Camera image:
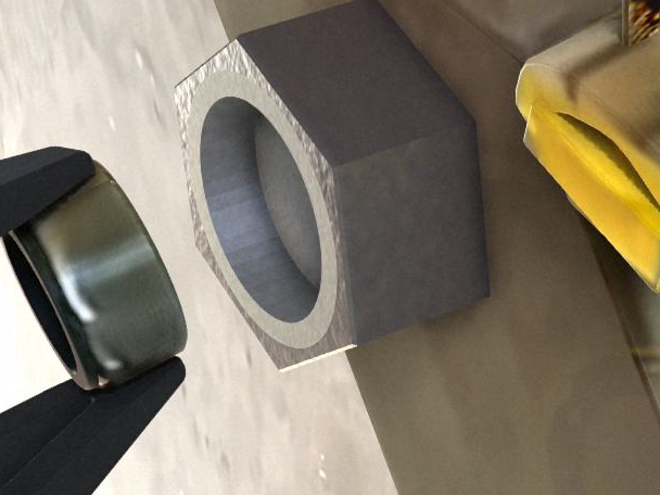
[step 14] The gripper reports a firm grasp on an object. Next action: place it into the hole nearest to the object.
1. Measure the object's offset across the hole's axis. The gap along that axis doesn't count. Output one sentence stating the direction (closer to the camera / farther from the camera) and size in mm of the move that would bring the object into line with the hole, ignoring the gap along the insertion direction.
Move it 10.8 mm closer to the camera.
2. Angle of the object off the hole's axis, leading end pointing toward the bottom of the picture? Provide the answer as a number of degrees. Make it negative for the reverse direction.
-9
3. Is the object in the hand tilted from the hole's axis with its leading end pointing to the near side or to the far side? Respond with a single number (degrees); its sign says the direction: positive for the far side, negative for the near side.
-11
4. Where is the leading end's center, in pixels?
(137, 251)
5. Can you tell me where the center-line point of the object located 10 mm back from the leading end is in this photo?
(82, 279)
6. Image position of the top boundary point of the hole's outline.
(220, 98)
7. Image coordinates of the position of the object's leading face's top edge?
(87, 154)
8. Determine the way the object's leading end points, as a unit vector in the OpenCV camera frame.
[0.88, -0.44, 0.18]
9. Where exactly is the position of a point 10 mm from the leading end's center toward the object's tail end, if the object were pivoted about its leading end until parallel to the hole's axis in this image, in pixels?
(81, 270)
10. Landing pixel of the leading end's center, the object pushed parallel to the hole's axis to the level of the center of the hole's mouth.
(232, 219)
